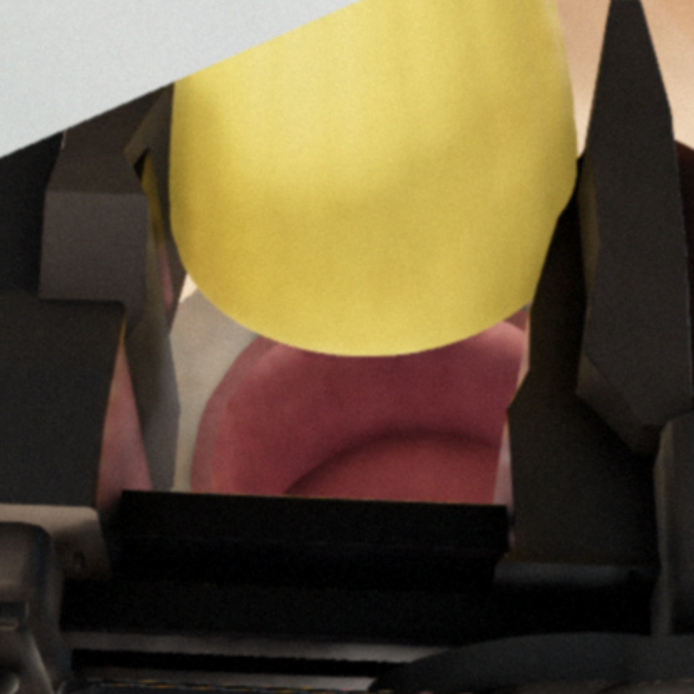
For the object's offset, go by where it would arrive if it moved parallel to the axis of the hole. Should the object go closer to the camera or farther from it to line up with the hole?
Closer

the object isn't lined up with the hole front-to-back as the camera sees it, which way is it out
back, away from the camera

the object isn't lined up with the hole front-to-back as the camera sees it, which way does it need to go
forward, toward the camera

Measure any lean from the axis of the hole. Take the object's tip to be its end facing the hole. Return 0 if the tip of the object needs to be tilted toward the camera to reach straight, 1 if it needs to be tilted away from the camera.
1

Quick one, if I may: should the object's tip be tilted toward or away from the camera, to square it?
Away
